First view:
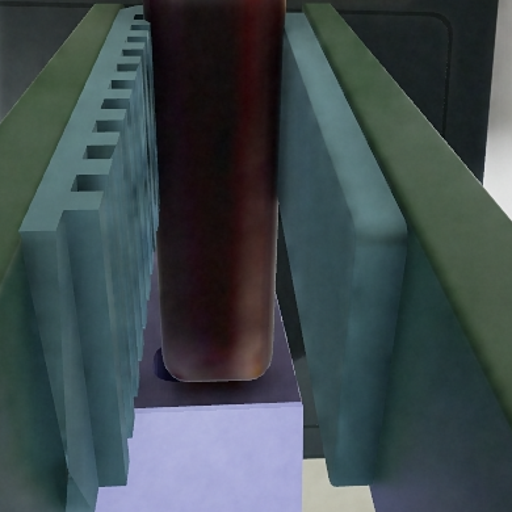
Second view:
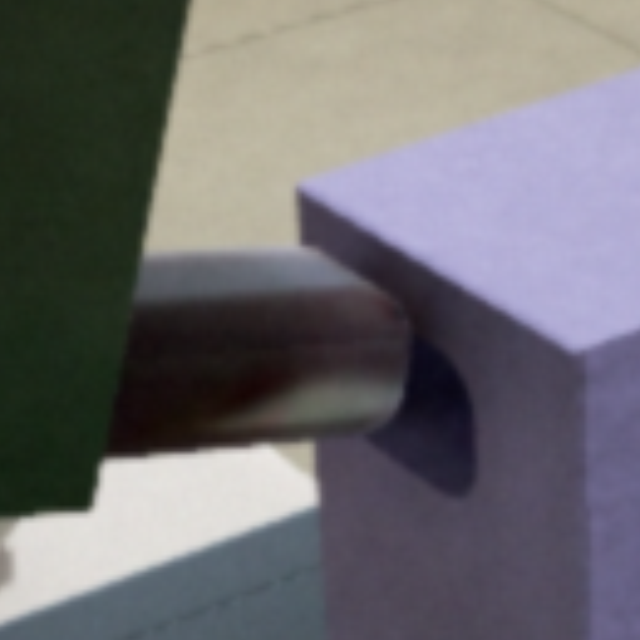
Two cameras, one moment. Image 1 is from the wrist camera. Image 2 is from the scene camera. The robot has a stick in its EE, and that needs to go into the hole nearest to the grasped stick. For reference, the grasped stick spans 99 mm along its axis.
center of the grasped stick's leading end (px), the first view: [218, 364]
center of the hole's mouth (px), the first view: [207, 359]
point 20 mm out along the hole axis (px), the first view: [206, 239]
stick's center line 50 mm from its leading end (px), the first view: [215, 47]
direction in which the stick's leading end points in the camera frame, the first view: [-0.01, 0.91, 0.41]
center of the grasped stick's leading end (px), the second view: [365, 336]
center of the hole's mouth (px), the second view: [406, 399]
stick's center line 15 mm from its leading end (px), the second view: [188, 349]
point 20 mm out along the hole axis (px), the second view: [168, 487]
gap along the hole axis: 2.0 mm
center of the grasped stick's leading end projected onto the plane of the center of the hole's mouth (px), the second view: [389, 327]
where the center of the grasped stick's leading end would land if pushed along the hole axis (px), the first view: [218, 377]
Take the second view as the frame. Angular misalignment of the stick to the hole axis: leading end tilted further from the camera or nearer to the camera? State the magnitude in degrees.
further, 8°
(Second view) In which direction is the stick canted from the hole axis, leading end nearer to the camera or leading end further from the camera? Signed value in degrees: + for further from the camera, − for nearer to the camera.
8
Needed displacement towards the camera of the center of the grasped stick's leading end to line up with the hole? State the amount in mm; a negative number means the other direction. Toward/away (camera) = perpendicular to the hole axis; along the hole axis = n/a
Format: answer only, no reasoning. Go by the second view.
-1.3
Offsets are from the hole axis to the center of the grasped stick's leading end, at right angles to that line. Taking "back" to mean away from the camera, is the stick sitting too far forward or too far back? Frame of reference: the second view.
too far forward
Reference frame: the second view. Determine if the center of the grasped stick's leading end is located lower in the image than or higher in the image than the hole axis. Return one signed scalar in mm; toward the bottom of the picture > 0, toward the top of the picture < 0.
-5.2
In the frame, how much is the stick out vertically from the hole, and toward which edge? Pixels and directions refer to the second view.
5.2 mm, toward the top edge
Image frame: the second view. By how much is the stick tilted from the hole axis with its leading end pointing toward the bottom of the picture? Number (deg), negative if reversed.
12
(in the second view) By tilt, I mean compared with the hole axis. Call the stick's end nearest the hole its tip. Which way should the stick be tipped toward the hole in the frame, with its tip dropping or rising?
rising
